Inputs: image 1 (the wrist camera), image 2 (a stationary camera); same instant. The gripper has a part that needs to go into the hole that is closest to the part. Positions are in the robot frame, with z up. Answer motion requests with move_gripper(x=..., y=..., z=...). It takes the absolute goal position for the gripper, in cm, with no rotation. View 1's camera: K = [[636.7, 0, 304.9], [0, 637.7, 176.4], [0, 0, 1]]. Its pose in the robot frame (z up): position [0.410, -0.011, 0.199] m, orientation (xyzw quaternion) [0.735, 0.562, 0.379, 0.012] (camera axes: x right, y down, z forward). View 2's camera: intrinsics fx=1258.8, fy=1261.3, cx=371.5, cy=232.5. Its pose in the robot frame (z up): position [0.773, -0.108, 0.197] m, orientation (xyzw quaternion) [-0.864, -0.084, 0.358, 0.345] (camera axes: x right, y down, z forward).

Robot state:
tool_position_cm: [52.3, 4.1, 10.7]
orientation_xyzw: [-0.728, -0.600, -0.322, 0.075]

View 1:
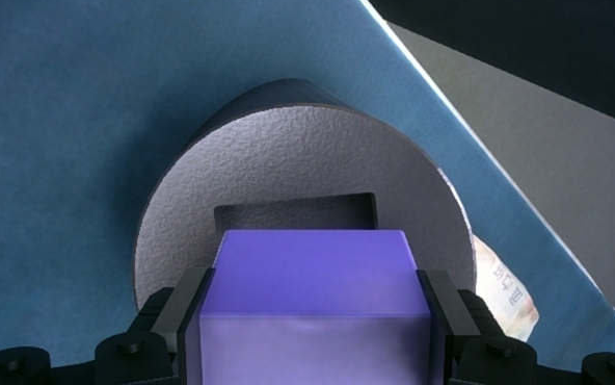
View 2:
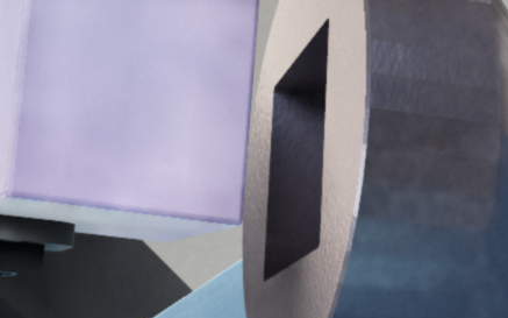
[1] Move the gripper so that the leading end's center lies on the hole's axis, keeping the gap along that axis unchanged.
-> move_gripper(x=52.0, y=3.9, z=10.3)

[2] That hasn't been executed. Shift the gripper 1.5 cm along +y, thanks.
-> move_gripper(x=52.3, y=5.6, z=10.7)
